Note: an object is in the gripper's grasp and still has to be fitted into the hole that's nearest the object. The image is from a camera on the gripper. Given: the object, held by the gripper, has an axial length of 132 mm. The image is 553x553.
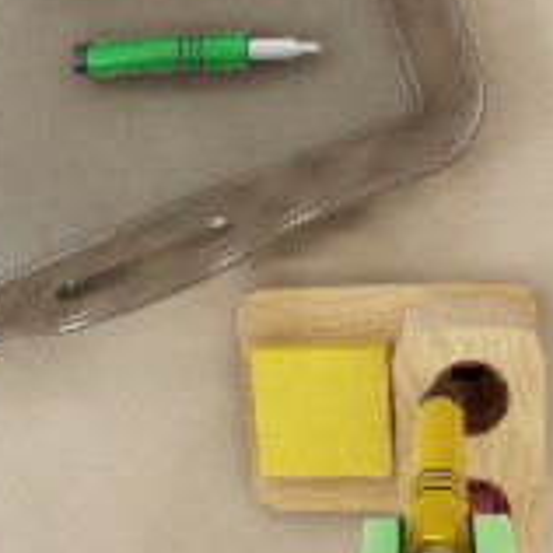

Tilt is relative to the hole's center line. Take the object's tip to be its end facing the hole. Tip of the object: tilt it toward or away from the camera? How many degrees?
Away, 9°

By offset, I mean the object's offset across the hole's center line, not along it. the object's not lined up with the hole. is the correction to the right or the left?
to the right

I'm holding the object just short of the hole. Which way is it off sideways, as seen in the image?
Left.
